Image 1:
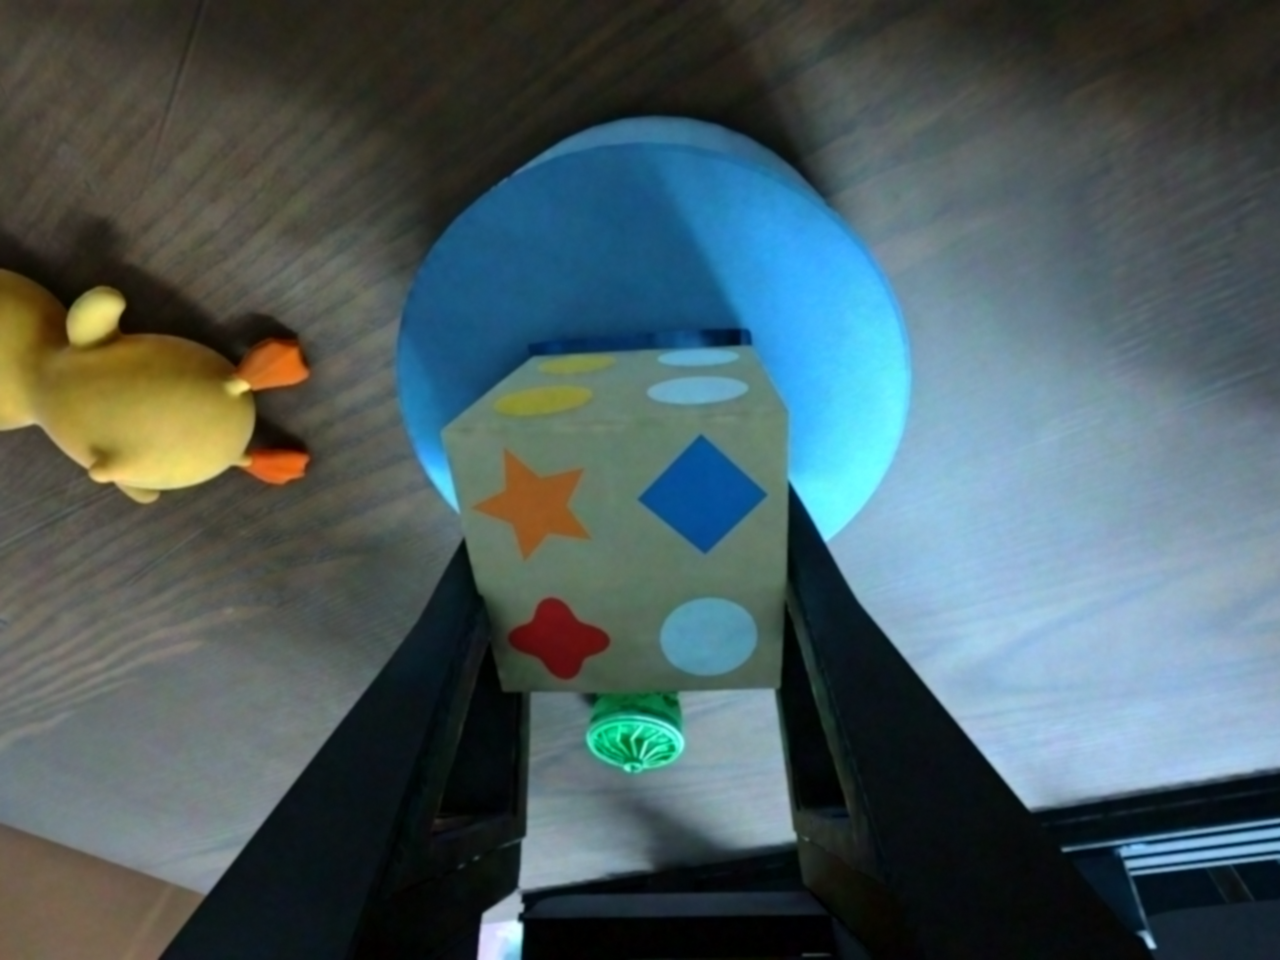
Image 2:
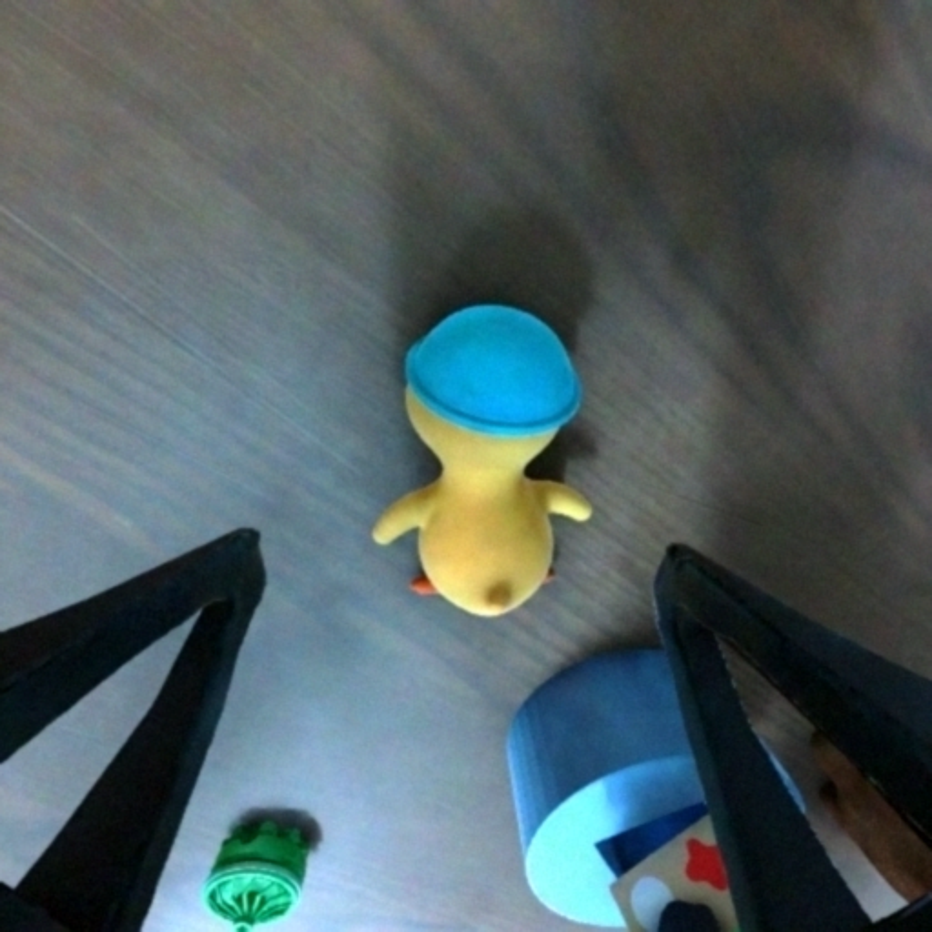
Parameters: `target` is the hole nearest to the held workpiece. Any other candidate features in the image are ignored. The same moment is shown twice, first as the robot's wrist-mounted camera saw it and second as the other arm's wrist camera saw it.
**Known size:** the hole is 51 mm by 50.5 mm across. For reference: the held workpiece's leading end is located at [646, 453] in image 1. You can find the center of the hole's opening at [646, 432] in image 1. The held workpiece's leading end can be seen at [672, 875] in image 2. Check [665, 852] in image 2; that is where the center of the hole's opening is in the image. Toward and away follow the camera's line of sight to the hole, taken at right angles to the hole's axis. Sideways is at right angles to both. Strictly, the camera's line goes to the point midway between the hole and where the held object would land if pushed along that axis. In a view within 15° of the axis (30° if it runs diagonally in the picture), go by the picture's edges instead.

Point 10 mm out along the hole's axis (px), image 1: [644, 455]
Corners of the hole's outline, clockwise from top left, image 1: [525, 339], [754, 326], [747, 508], [563, 512]
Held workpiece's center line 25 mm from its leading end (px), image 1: [638, 500]
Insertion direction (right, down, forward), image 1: [0.06, -0.61, 0.79]
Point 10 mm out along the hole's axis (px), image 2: [677, 880]
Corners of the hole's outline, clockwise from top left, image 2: [591, 842], [706, 799], [735, 860], [630, 898]
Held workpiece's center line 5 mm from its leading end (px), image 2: [681, 888]
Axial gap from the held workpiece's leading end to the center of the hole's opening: 8 mm
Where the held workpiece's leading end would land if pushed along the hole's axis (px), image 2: [663, 853]
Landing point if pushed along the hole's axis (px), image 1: [647, 435]
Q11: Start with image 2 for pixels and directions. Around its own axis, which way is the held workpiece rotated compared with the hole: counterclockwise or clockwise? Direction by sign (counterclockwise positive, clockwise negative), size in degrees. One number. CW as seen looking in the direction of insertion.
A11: -1
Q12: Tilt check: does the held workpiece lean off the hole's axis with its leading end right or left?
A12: Left
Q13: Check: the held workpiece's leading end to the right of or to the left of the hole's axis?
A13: Left
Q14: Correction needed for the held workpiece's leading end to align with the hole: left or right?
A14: Right
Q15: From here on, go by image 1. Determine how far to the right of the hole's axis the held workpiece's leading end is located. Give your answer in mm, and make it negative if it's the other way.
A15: 0
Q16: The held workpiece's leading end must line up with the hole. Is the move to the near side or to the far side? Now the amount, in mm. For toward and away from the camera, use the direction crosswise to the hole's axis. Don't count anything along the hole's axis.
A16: 1 mm to the near side
